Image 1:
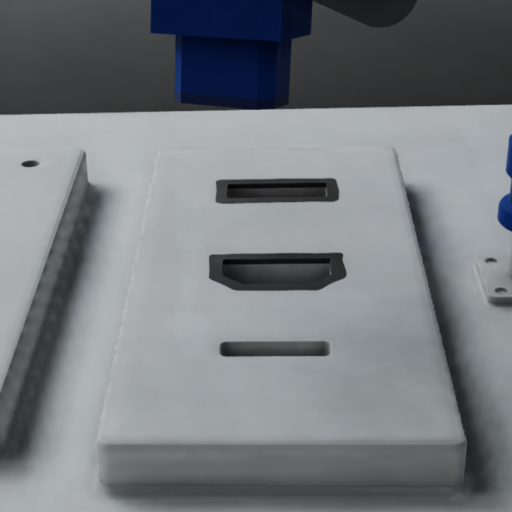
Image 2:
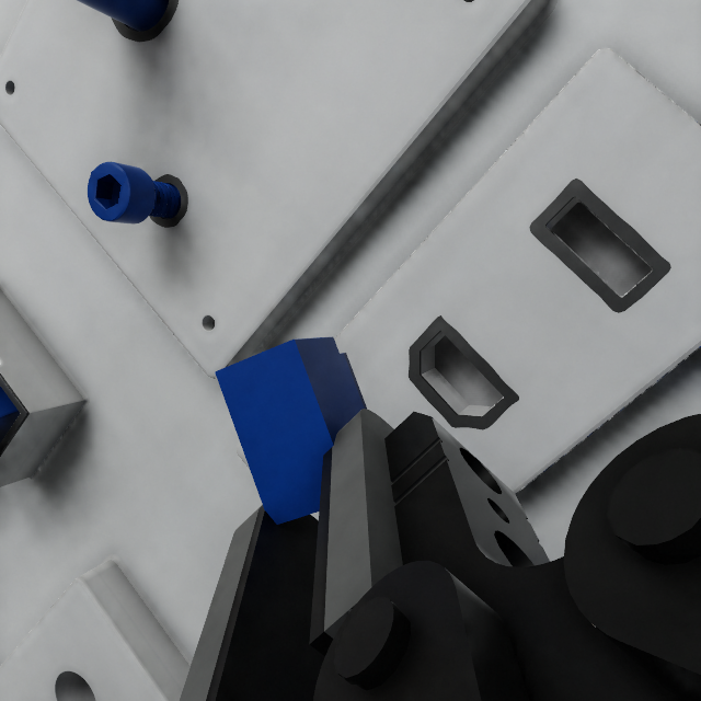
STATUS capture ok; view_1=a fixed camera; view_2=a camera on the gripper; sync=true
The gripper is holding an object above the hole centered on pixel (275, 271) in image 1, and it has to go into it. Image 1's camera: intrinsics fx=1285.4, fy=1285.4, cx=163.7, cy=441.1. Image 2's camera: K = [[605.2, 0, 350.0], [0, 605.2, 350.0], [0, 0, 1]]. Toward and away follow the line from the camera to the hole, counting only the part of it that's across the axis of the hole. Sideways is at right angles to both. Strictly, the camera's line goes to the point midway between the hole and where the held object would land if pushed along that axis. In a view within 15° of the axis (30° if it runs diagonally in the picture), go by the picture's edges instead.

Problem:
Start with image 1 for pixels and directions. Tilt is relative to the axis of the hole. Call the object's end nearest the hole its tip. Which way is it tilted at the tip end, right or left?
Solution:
left
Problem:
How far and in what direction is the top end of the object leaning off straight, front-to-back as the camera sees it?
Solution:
9.1° away from the camera
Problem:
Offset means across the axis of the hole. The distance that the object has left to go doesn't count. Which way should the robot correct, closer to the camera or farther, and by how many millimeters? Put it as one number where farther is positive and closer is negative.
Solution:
+7 mm
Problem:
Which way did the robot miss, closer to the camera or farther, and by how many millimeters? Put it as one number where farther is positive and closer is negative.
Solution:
-7 mm
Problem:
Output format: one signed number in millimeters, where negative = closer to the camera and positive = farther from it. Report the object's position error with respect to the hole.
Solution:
-7
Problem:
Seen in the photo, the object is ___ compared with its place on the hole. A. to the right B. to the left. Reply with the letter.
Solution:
B
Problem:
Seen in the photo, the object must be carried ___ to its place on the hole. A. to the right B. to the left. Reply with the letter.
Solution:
A
